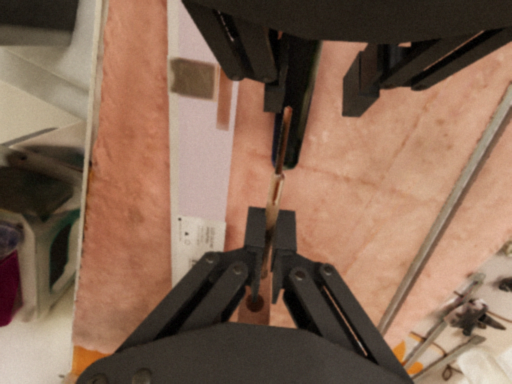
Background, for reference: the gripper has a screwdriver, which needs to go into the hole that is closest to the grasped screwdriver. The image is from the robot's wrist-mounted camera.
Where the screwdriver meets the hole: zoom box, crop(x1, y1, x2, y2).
crop(200, 220, 300, 320)
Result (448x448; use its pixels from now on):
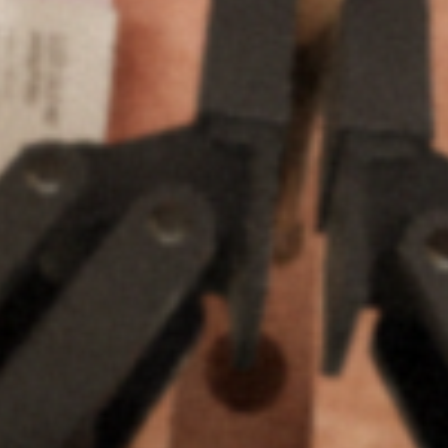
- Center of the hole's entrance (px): (246, 369)
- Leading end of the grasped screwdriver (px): (273, 239)
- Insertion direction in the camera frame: [-0.08, 0.72, 0.69]
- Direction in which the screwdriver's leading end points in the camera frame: [-0.08, 0.72, 0.69]
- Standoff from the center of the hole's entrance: 29 mm
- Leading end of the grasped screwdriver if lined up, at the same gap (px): (265, 263)
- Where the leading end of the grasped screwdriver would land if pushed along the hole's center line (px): (253, 346)

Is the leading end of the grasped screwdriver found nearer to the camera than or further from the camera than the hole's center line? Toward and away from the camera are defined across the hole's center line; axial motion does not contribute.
Further

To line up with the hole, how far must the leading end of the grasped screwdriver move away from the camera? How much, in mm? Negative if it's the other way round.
-3
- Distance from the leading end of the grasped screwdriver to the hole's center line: 3 mm
